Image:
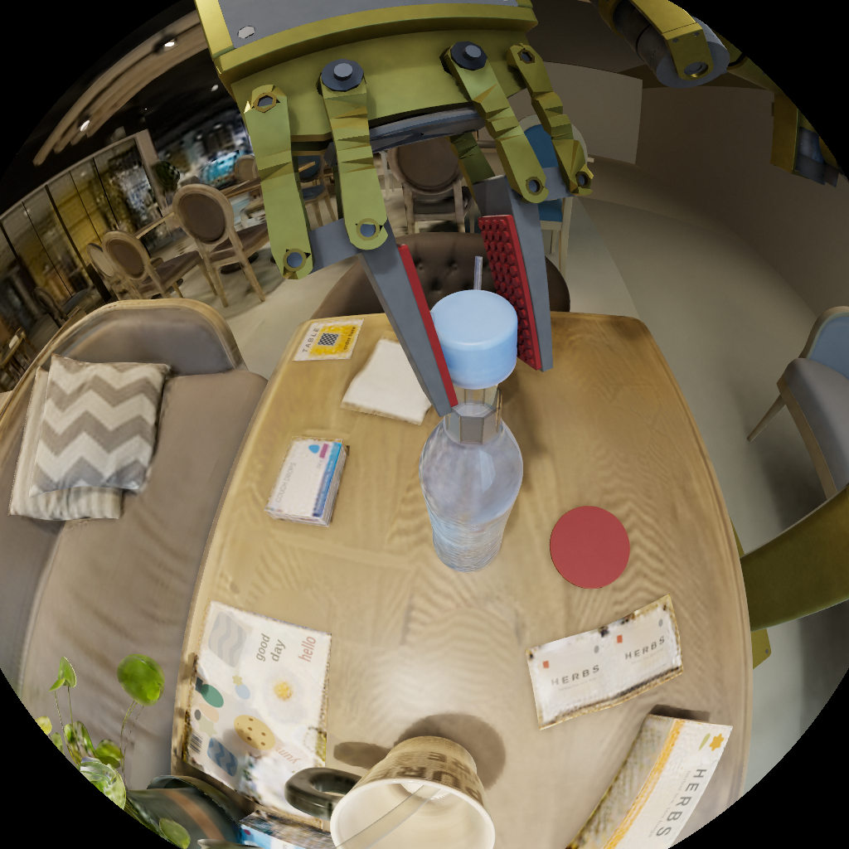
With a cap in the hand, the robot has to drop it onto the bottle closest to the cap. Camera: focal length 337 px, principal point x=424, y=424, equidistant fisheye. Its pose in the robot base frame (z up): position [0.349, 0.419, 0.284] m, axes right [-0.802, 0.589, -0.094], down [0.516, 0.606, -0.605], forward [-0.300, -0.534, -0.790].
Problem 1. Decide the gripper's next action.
Swing the cap's upper end 3° to the right and 7° further from the camera, pivoting on its lower end. Then guide it straight on.

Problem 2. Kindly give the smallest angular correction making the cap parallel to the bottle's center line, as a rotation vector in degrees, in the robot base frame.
[3, -7, 0]

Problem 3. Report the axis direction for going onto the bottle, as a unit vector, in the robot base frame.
[0.00, 0.00, -1.00]
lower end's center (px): x=475, y=358
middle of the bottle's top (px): x=473, y=396
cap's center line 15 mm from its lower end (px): x=473, y=329
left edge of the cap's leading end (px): x=434, y=358
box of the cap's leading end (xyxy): [434, 329, 516, 390]
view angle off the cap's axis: 42°
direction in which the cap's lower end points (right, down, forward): [0.16, 0.51, 0.84]
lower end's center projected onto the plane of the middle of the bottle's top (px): x=474, y=396
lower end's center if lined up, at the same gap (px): x=474, y=358
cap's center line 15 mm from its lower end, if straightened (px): x=475, y=326
